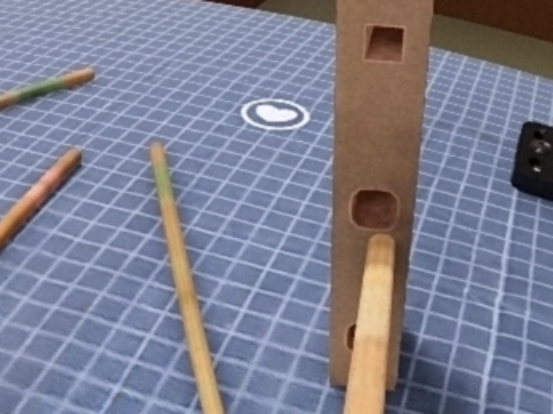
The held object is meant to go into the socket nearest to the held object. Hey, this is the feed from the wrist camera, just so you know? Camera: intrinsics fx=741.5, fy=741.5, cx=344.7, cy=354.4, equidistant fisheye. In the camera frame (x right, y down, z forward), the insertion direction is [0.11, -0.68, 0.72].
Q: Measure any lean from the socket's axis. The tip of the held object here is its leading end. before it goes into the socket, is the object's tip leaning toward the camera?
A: no
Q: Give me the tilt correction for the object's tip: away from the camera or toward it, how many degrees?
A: Toward the camera, 12°
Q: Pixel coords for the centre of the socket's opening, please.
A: [374, 209]
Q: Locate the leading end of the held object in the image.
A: [382, 243]
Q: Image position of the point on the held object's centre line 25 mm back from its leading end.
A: [377, 286]
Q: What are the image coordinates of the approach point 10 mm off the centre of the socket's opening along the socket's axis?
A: [371, 229]
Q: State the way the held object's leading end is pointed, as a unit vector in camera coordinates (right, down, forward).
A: [0.09, -0.53, 0.84]
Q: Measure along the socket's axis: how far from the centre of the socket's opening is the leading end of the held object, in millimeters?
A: 16 mm
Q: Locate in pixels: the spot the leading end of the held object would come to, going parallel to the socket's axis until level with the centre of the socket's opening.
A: [386, 210]
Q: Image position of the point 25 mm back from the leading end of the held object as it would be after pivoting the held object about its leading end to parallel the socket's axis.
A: [374, 304]
